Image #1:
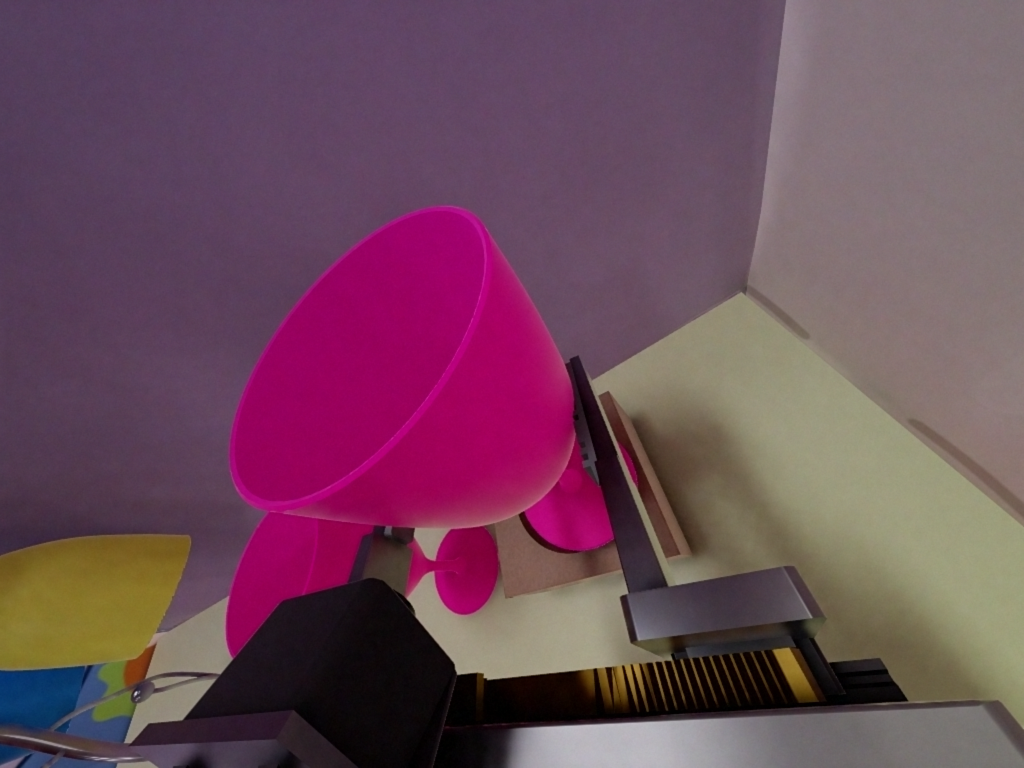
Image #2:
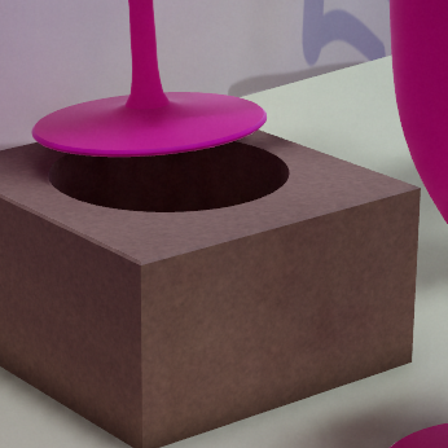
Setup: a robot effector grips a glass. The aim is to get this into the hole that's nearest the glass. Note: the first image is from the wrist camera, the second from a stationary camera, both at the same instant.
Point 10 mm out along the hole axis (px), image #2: (168, 141)
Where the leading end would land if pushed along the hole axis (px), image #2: (149, 160)

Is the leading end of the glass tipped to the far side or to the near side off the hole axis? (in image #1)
Far side

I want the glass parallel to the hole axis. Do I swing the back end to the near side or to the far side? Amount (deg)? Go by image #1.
Far side, 3°
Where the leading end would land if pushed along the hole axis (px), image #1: (581, 486)
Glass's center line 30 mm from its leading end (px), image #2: (143, 33)
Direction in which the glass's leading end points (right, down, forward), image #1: [0.47, 0.45, 0.76]
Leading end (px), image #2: (148, 126)
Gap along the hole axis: 11.8 mm
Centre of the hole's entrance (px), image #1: (563, 489)

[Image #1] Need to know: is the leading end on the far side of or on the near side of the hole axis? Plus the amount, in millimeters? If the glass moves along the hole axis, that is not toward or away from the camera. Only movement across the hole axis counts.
Near side, 11.1 mm

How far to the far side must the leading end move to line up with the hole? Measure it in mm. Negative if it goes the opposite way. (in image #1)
11.1
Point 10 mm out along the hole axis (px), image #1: (557, 487)
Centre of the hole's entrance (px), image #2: (168, 171)
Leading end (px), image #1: (574, 483)
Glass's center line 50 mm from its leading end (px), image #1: (543, 462)
